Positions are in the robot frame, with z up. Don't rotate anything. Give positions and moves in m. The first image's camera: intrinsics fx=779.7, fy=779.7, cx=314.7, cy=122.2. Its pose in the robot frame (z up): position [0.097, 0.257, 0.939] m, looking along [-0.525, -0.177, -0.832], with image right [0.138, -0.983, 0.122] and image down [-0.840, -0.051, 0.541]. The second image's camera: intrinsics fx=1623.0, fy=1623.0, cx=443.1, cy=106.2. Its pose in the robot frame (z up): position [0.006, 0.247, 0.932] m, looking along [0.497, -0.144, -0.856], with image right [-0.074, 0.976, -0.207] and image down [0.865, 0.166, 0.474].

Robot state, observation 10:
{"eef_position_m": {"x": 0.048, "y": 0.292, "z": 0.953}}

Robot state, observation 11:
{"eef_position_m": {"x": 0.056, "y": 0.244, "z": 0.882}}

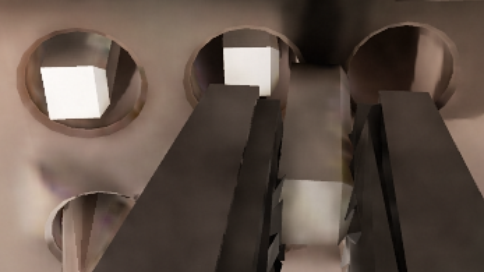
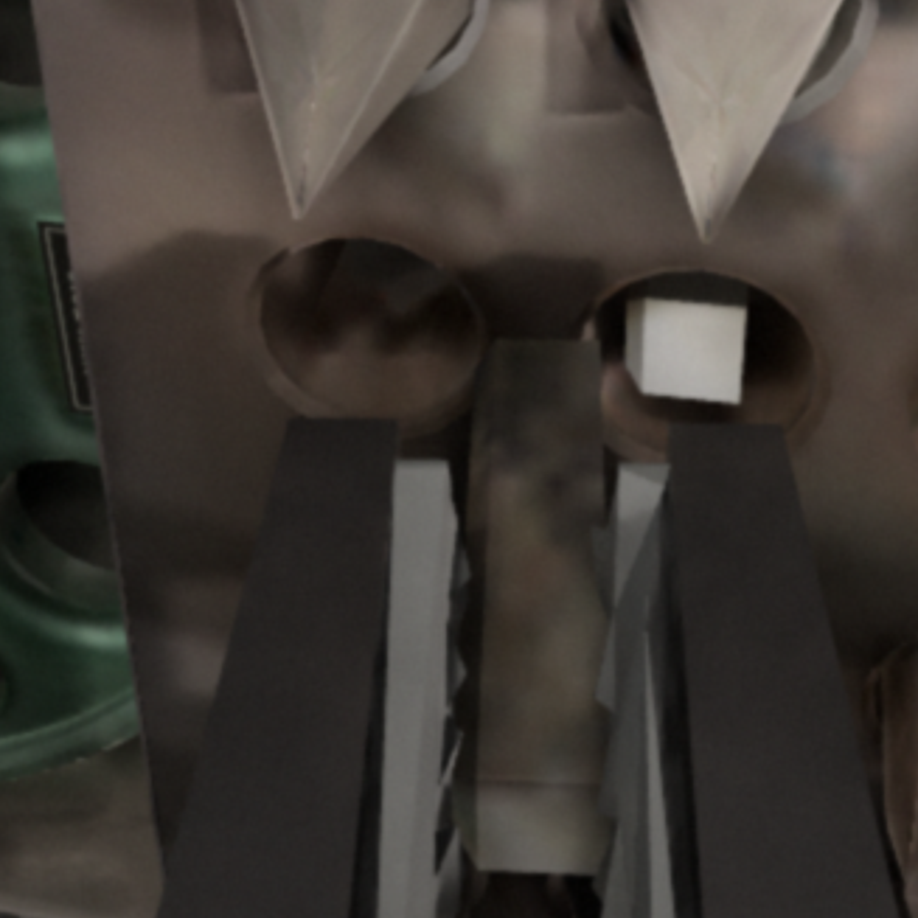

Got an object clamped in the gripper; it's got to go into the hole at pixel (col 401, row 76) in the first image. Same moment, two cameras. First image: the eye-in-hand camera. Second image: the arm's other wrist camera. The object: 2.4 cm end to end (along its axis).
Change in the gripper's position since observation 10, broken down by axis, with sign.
{"x": 0.008, "y": -0.048, "z": -0.071}
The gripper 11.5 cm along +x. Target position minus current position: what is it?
{"x": 0.115, "y": 0.000, "z": 0.000}
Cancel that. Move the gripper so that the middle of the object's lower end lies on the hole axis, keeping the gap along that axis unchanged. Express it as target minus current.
{"x": 0.001, "y": -0.009, "z": 0.000}
